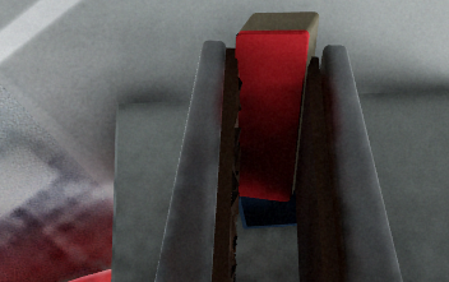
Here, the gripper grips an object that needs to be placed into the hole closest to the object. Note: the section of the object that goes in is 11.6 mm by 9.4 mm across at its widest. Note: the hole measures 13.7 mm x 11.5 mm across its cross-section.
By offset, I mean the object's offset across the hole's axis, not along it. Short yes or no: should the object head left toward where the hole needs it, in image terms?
No
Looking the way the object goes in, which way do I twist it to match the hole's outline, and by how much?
Counterclockwise, 24.3°
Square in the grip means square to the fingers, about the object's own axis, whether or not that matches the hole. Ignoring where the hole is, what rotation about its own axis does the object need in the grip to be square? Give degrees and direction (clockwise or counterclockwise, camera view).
15.7° counterclockwise
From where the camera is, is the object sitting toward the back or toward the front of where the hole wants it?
front
